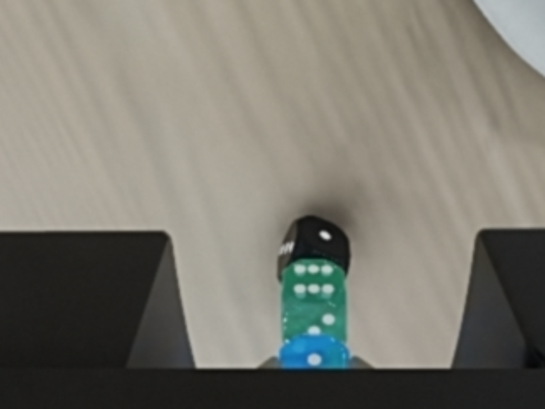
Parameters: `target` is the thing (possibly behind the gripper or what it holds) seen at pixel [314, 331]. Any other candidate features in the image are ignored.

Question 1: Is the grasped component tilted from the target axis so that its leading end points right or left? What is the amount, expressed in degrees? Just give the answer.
0 degrees

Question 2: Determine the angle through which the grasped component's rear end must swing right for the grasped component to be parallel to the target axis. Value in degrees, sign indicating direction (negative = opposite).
0

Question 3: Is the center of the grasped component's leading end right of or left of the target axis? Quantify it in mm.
0.3 mm left

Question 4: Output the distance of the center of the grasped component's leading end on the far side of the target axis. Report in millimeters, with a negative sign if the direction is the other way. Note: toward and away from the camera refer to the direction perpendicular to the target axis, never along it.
1.8
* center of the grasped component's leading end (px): [314, 359]
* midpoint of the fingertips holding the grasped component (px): [311, 377]
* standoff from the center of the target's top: 5.4 mm
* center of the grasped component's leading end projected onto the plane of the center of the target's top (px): [313, 338]
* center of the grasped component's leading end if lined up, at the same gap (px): [315, 352]
